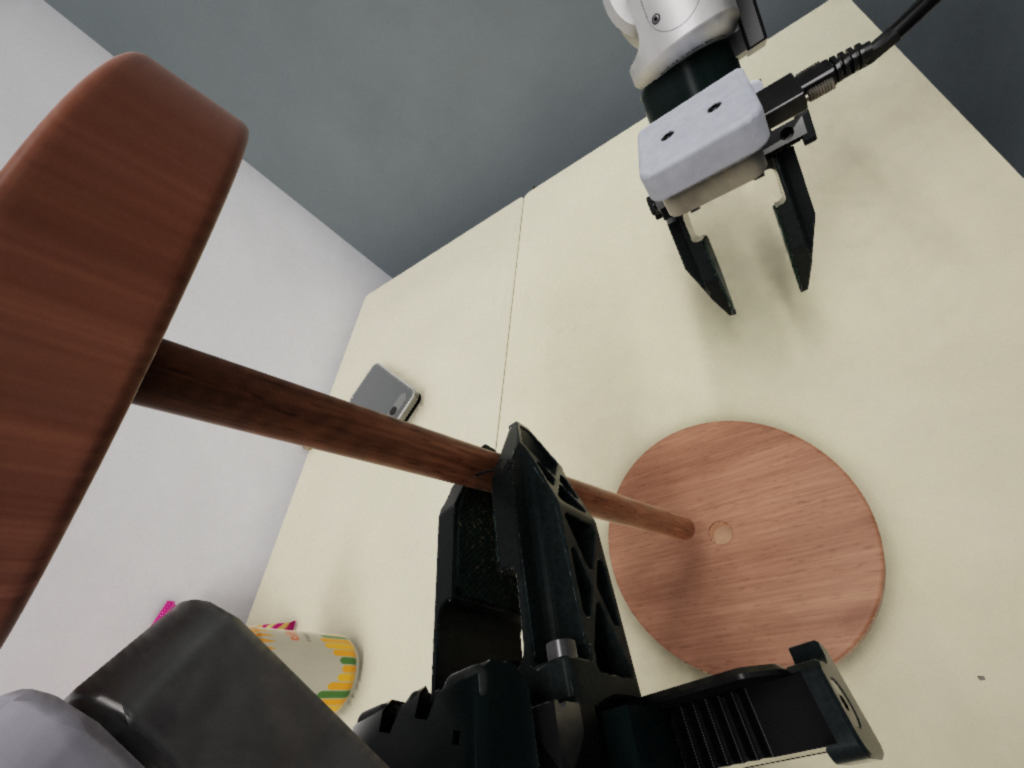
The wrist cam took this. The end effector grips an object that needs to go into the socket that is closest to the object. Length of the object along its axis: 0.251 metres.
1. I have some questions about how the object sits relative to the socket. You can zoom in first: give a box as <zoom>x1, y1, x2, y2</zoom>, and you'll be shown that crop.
<zoom>660, 480, 760, 580</zoom>
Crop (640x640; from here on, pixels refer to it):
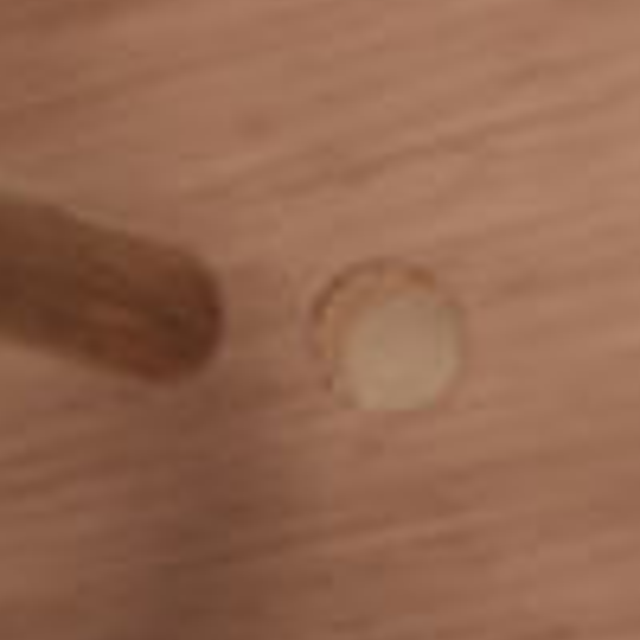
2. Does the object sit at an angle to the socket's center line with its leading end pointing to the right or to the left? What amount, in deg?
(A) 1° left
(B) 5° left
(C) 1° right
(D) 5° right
D
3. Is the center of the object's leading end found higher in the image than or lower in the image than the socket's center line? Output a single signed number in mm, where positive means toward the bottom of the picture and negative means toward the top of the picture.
4.4
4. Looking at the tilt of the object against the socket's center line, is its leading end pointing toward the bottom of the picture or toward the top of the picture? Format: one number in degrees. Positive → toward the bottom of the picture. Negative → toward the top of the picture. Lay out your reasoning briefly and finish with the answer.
Leading end at [155, 310]
20 mm back along its center line: [57, 282]
If it were straight, that would be at [69, 248]
The difference has a component of 29.7 px toward the bottom of the picture
At about 12.87 px/mm, that's 29.7 / 12.87 = 2.3 mm
Its tail end leans asin(2.3 / 20) = 7° that way, so its leading end points toward the top of the picture
Answer: -7
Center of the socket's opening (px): [385, 337]
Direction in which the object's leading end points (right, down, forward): [0.66, 0.34, 0.67]
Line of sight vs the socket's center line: 19°
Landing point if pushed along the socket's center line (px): [287, 405]
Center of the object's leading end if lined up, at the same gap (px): [262, 235]
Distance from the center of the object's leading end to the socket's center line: 11.0 mm
